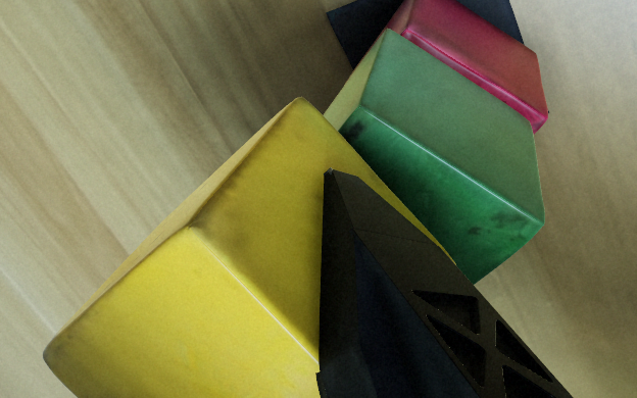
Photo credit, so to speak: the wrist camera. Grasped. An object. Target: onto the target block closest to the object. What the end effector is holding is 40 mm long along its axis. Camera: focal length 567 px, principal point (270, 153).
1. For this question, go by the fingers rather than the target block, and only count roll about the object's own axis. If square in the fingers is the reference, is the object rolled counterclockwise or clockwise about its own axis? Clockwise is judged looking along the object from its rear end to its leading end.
clockwise
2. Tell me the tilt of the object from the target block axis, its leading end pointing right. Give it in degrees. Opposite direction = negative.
4
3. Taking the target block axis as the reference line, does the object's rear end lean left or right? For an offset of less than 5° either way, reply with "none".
none
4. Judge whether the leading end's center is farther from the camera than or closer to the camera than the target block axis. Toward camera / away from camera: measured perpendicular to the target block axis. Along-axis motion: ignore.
closer
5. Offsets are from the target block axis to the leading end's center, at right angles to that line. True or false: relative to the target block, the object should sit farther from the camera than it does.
True
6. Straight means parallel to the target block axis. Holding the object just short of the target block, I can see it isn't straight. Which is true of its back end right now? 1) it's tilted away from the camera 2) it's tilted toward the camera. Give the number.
2
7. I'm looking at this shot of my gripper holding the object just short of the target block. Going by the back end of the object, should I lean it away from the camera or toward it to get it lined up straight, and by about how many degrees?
Away from the camera, 5°
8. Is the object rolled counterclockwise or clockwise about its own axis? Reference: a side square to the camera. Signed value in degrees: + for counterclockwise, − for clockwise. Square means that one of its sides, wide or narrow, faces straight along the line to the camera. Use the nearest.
-21
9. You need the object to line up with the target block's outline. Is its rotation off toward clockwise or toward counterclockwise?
It's off toward clockwise.
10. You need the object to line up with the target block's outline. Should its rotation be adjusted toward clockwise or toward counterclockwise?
It should be adjusted toward counterclockwise.
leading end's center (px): (306, 233)
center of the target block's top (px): (389, 233)
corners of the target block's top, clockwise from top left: (357, 103), (551, 227), (414, 337), (257, 238)
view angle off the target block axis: 40°
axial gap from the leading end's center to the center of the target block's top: 9.8 mm
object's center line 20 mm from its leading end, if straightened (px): (272, 317)
